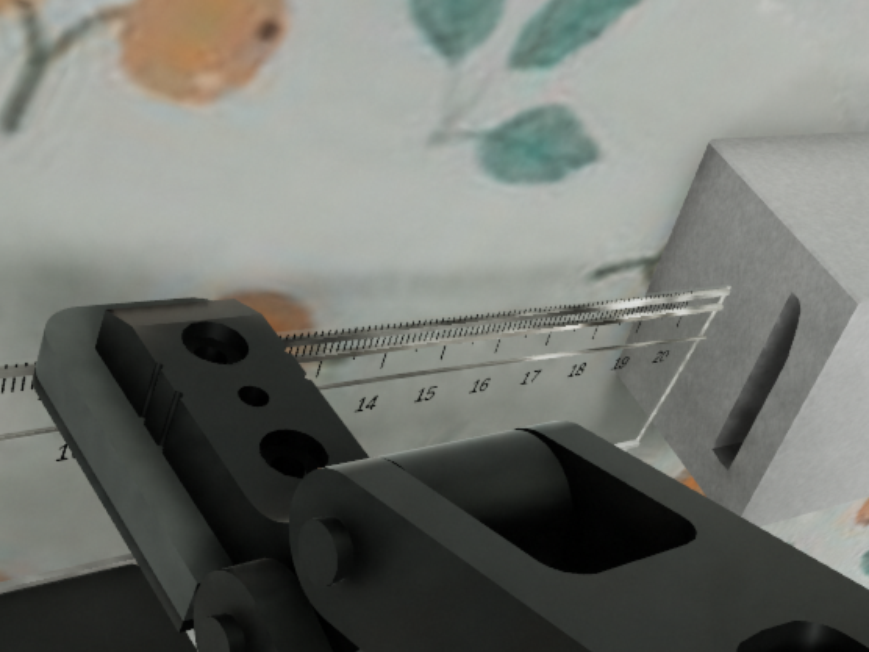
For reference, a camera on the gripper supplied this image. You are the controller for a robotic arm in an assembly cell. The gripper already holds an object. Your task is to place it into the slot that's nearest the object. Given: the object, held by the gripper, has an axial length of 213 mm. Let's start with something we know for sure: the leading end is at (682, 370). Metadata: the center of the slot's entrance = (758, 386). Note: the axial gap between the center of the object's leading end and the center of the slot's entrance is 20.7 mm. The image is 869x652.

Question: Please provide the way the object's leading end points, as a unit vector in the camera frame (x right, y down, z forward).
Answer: [0.68, -0.11, 0.72]

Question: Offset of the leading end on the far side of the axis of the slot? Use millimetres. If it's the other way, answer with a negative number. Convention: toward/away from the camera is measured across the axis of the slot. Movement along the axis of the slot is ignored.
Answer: -5.1

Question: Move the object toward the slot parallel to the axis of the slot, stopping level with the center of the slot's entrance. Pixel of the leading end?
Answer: (770, 354)

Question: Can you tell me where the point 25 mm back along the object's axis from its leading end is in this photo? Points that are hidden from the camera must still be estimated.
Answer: (582, 388)

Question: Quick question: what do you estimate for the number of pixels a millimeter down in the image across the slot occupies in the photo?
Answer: 5.3

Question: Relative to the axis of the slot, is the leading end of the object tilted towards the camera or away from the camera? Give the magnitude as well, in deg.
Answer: 11.5° away

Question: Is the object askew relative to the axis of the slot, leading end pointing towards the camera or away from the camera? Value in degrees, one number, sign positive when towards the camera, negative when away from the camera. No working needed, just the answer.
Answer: -11.5

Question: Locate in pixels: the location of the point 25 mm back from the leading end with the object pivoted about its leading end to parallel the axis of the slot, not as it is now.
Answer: (563, 391)
